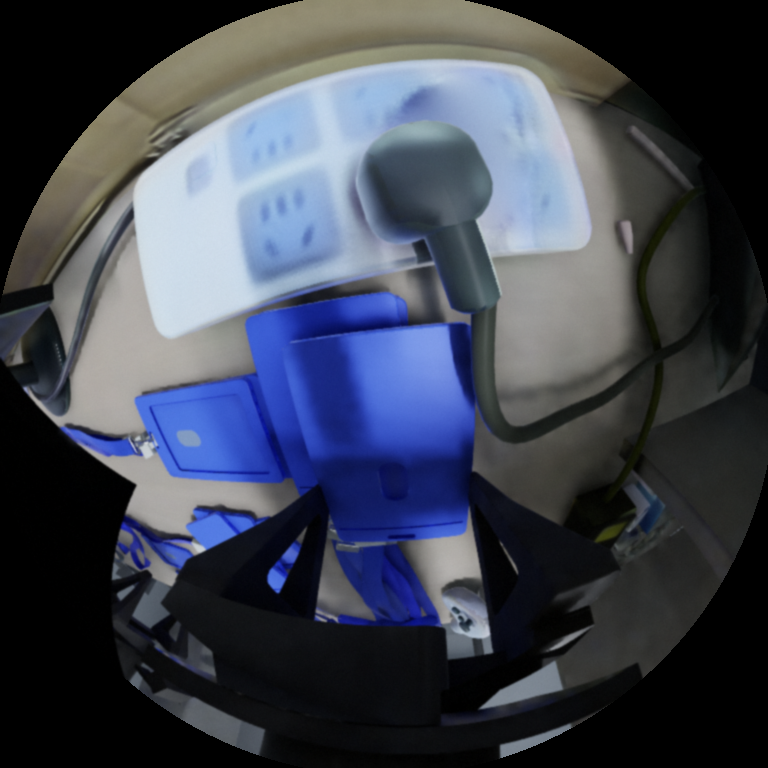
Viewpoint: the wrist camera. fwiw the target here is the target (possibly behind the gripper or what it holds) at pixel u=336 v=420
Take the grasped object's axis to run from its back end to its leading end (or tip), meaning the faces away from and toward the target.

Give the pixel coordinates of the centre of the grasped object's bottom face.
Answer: [391, 458]

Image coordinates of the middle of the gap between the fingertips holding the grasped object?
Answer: [395, 490]

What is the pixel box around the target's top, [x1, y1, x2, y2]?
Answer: [241, 289, 417, 502]

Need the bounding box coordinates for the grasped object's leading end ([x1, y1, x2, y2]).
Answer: [283, 320, 471, 536]

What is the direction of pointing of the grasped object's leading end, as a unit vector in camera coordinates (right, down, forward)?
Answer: [0.05, -0.37, 0.93]

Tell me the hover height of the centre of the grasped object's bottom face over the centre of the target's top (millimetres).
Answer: 16.9 mm

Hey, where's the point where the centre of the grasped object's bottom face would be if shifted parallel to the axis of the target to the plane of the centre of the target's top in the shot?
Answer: [391, 437]

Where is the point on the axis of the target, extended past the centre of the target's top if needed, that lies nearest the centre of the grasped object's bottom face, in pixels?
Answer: [329, 440]

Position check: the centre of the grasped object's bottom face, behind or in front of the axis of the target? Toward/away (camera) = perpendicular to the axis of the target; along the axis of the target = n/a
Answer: Behind

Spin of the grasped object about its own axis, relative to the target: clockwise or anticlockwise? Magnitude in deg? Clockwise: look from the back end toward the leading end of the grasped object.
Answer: 0 degrees

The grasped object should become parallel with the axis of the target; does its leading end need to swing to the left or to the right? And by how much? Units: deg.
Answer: Left, 1 degree

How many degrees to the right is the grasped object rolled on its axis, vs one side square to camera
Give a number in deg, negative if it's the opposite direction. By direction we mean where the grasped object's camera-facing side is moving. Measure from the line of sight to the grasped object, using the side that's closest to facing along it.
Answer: -8
